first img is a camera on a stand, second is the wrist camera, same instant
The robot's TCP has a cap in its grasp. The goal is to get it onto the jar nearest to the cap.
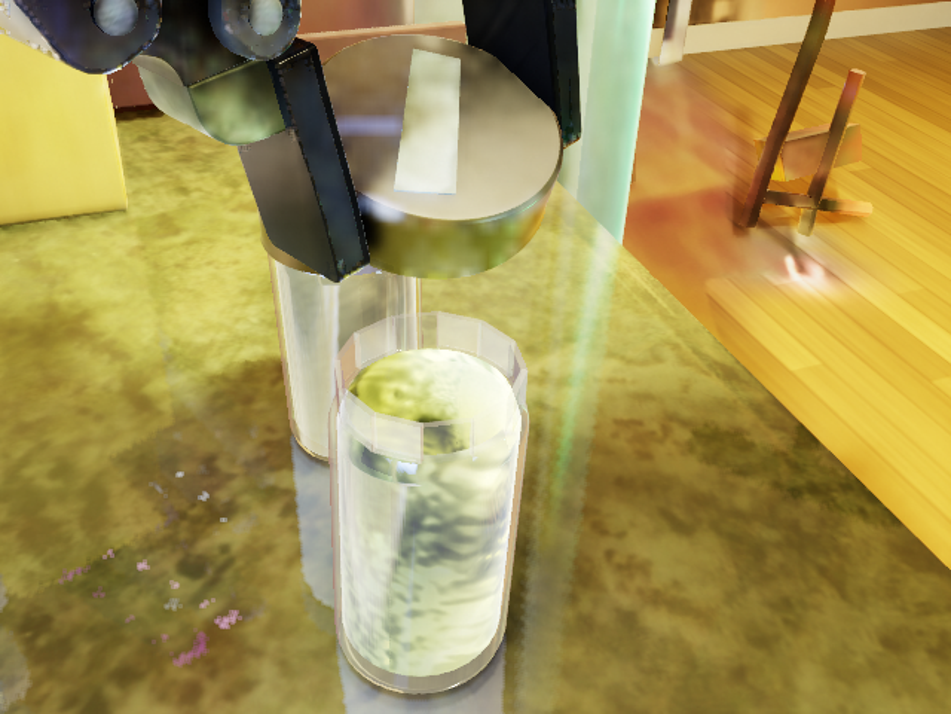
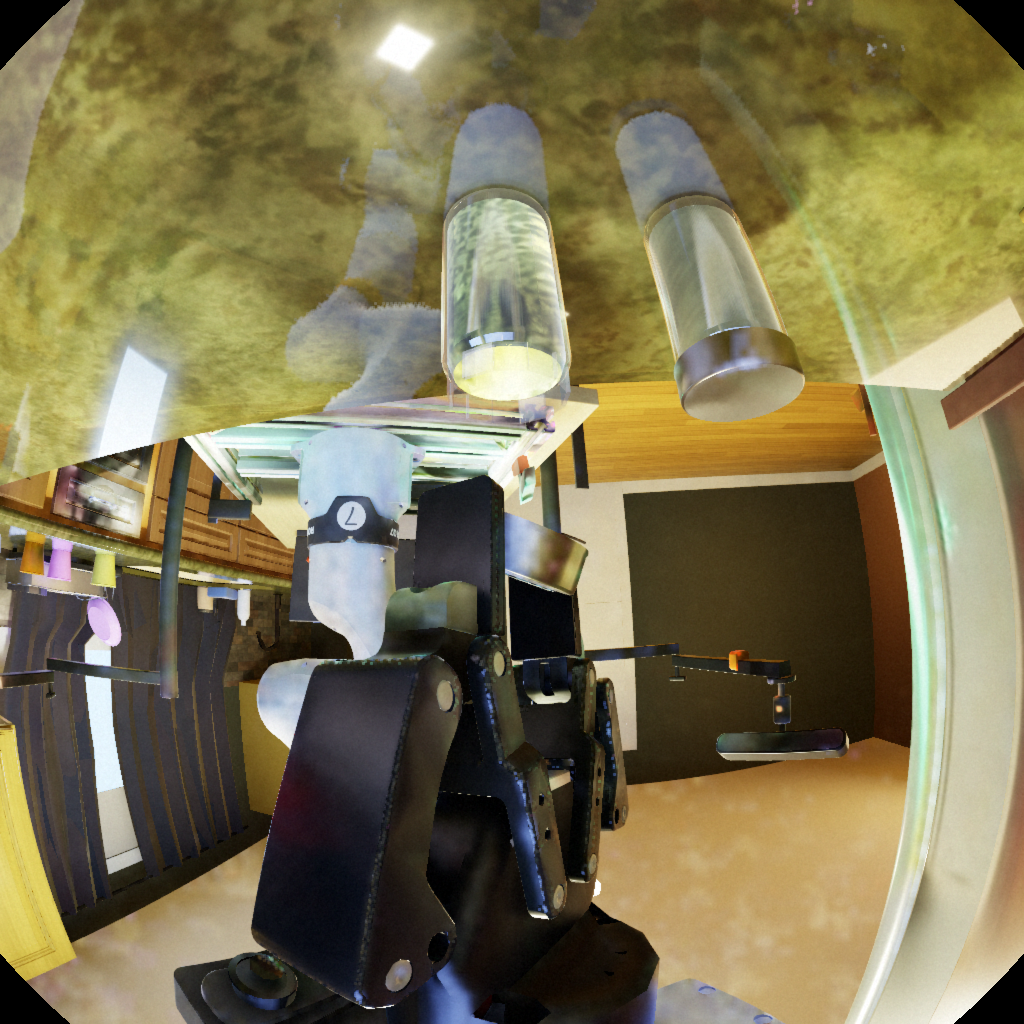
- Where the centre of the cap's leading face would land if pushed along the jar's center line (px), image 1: x=421, y=365
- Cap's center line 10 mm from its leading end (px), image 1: x=430, y=135
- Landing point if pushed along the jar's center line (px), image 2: x=508, y=396
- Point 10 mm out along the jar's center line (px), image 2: x=509, y=427

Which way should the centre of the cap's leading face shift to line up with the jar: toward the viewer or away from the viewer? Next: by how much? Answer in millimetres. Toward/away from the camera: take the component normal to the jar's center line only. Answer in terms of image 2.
Away, 2 mm

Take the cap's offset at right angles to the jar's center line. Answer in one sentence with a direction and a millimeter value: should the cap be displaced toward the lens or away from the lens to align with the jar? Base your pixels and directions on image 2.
It should be displaced 2 mm away from the lens.
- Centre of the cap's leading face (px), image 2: x=513, y=526
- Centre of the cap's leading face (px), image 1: x=421, y=177

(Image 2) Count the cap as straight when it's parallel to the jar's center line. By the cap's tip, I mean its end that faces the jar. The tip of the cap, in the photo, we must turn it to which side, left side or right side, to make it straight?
left

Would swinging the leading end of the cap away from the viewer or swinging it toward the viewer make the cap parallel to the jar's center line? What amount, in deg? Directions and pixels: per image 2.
Away, 4°

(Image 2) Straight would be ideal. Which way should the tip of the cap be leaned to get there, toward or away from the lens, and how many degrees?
Away from the lens, 4°
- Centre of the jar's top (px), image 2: x=508, y=399
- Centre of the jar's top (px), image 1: x=430, y=364
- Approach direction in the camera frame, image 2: [-0.04, -0.97, 0.24]
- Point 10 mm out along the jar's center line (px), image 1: x=430, y=323
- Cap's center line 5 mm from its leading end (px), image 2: x=507, y=543

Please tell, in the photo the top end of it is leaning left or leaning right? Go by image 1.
right
